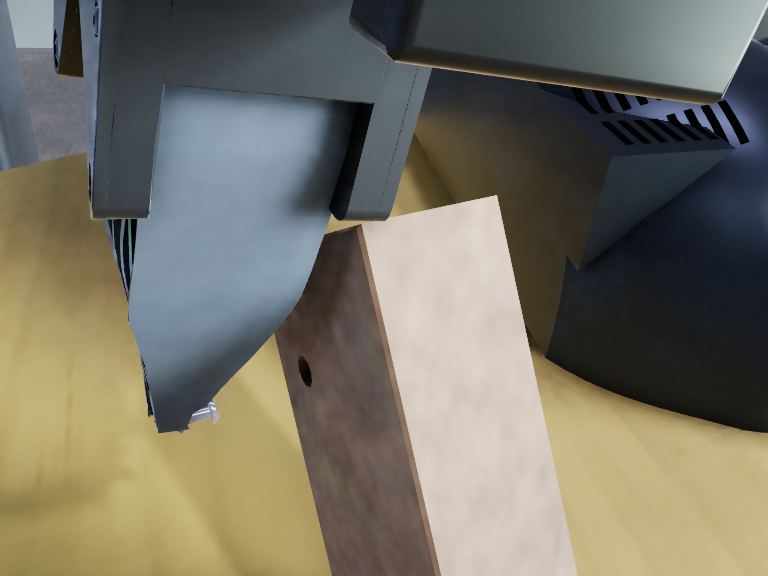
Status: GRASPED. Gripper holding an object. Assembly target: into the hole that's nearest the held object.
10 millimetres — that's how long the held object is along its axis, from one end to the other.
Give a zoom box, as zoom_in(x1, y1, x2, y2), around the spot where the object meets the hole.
zoom_in(140, 300, 350, 510)
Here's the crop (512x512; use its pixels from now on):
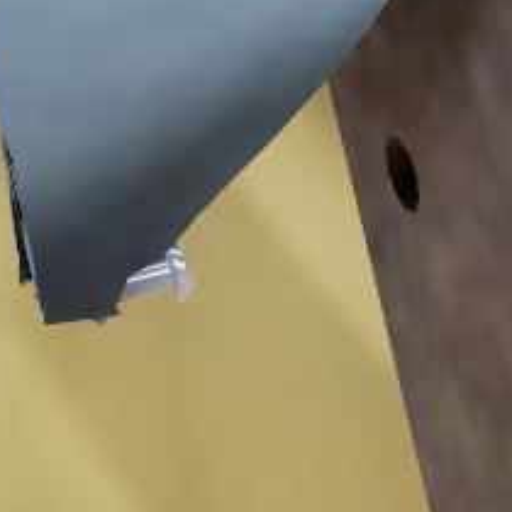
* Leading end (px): (189, 263)
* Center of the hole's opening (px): (402, 174)
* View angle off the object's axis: 78°
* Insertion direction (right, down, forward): [0.86, -0.23, 0.46]
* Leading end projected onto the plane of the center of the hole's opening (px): (369, 206)
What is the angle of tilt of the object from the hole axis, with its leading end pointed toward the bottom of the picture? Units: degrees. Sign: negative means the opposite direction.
1
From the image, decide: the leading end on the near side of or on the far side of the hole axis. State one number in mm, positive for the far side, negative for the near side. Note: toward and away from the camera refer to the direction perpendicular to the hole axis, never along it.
10.3
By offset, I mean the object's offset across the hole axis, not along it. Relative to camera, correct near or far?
Near
